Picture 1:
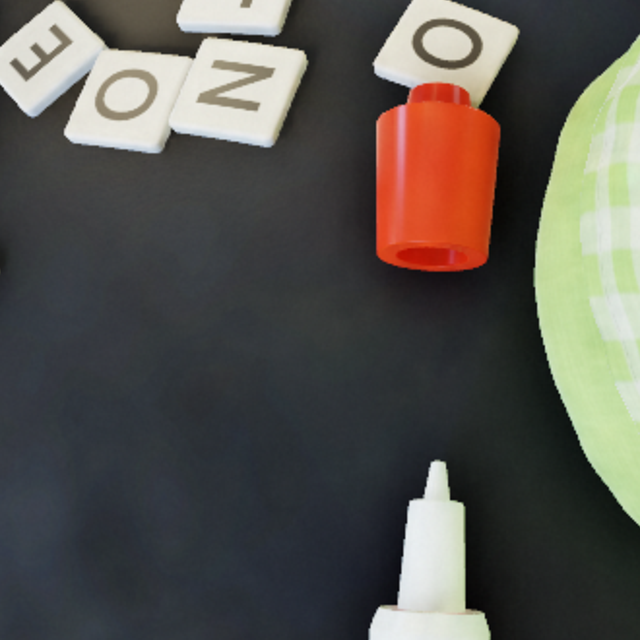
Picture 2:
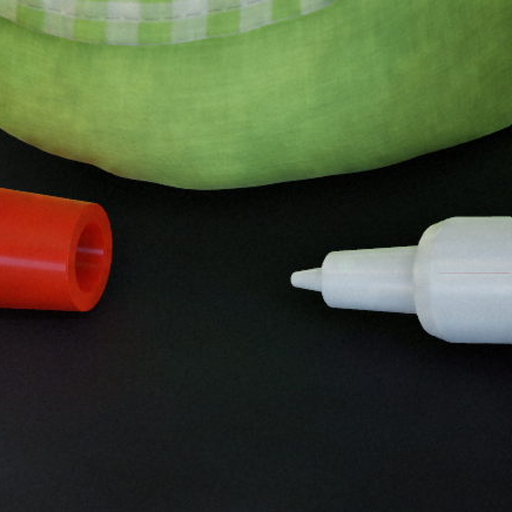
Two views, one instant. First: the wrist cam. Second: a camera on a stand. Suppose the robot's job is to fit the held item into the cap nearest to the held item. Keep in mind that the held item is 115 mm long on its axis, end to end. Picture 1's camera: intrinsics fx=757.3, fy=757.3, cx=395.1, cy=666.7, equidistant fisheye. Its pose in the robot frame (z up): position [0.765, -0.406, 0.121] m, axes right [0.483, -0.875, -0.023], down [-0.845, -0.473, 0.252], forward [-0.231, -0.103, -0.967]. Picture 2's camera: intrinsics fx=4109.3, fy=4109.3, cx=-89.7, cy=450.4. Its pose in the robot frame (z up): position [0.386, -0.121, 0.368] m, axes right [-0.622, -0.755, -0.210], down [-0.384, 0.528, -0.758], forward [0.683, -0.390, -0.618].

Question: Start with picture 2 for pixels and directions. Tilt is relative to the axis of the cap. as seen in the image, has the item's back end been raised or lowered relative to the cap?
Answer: it's been raised.
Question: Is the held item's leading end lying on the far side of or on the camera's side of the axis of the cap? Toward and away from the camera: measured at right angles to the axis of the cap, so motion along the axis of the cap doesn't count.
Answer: Far side
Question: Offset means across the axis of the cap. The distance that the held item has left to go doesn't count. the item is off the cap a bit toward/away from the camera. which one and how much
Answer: away, 3.4 mm
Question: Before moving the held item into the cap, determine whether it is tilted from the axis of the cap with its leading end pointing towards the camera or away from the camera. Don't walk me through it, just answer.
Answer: Away
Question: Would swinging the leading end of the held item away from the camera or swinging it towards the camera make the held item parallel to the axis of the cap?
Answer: Towards
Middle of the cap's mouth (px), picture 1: x=432, y=257
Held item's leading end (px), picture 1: x=438, y=461
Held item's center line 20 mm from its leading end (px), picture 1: x=432, y=595
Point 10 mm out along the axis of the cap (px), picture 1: x=429, y=321
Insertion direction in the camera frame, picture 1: [0.05, -0.97, -0.25]
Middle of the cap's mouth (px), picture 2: x=90, y=257
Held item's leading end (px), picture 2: x=292, y=279
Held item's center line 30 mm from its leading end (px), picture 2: x=485, y=279
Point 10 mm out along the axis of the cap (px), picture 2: x=152, y=263
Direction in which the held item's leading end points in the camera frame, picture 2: [-0.86, -0.02, 0.51]
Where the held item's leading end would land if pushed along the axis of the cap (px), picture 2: x=99, y=259
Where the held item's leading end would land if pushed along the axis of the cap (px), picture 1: x=448, y=262
